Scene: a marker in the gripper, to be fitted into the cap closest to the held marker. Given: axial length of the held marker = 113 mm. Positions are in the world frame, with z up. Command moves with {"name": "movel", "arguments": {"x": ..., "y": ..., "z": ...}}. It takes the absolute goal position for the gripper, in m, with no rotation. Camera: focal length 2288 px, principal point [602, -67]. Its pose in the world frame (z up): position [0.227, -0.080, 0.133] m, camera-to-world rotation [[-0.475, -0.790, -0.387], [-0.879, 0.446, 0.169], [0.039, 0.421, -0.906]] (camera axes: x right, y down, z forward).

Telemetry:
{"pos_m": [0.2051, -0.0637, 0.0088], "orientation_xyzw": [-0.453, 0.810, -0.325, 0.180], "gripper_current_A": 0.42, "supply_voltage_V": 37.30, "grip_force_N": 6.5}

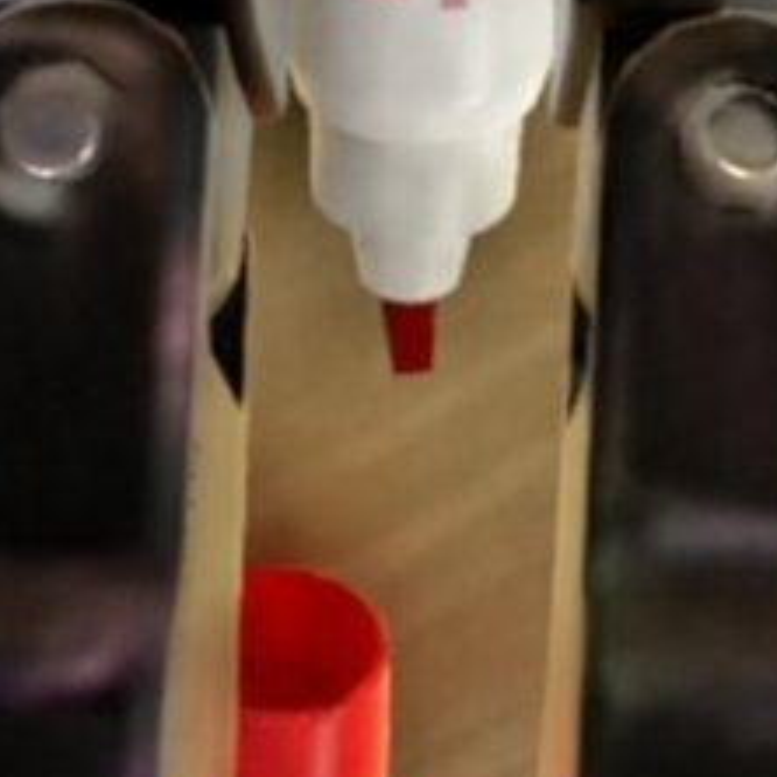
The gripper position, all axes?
[0.2051, -0.0637, 0.0088]
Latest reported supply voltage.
37.30 V
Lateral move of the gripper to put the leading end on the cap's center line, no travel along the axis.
{"name": "movel", "arguments": {"x": 0.2091, "y": -0.0582, "z": 0.0091}}
